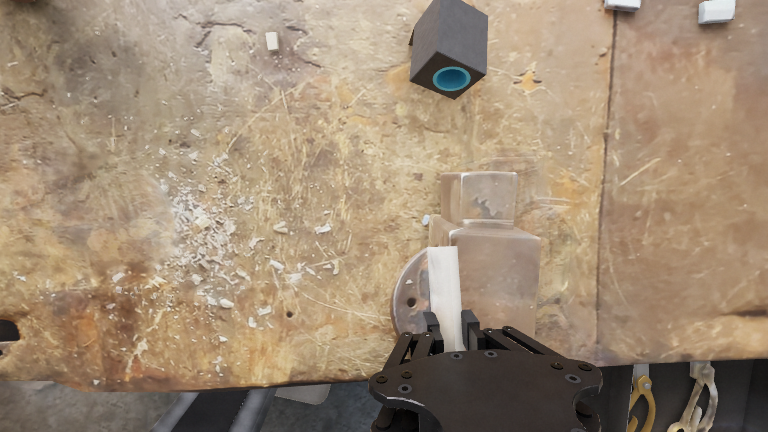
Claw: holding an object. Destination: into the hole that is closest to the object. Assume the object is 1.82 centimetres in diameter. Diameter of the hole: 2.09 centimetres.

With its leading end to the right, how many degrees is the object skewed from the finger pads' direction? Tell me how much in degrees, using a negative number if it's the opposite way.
-0.2
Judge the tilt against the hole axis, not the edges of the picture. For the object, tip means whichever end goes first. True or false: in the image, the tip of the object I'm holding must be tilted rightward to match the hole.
True
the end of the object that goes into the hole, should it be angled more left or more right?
right
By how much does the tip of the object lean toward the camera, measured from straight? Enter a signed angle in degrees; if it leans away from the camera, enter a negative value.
11.6°
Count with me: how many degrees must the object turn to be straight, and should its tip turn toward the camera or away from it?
11.6 degrees, away from the camera.
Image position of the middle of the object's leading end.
[441, 246]
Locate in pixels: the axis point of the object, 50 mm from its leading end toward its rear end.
[447, 328]
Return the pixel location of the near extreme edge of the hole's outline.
[451, 68]
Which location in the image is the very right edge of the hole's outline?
[466, 79]
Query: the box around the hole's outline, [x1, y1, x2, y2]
[436, 69, 466, 88]
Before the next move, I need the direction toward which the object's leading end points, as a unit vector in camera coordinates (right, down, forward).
[-0.05, -1.00, 0.06]
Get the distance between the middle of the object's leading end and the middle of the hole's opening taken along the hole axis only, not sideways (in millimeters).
119 mm
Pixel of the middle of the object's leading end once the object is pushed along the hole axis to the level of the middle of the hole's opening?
[451, 79]
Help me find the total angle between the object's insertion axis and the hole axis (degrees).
13.6°
